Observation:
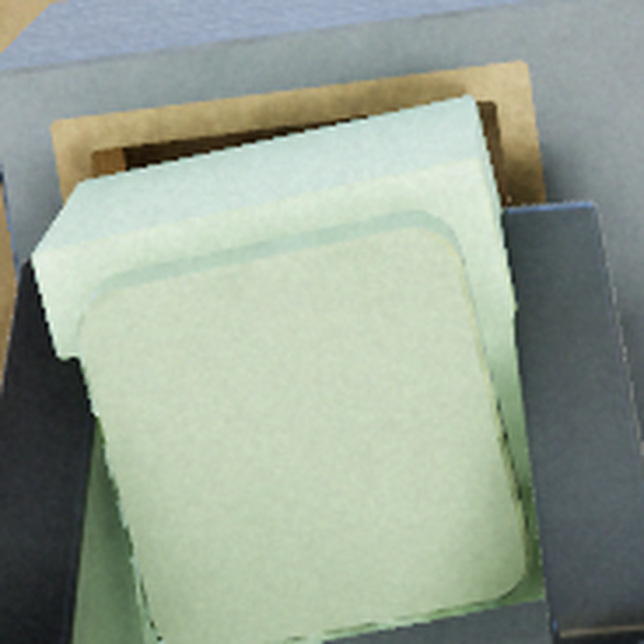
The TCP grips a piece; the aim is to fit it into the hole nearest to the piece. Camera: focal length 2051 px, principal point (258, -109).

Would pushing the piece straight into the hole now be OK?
Not yet. Twist the piece 5.4 degrees clockwise, as seen from its rear end. Then guide it straight in.

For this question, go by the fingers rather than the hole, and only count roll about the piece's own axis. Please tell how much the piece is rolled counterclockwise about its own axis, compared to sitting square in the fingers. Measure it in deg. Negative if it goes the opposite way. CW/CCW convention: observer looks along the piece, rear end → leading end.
6.1

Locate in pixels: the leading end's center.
(321, 330)

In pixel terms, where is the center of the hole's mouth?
(320, 321)

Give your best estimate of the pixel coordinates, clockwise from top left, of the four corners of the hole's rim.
(89, 150), (496, 99), (550, 491), (151, 534)

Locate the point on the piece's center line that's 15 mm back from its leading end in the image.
(310, 400)

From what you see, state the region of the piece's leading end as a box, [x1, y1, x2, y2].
[77, 93, 566, 558]

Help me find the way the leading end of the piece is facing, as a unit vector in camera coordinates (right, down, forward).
[0.08, -0.12, 0.99]

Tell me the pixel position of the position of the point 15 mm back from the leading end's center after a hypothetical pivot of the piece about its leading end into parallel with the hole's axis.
(310, 402)

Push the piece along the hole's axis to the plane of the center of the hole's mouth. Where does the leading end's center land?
(323, 318)

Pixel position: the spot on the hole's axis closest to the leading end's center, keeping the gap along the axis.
(318, 333)
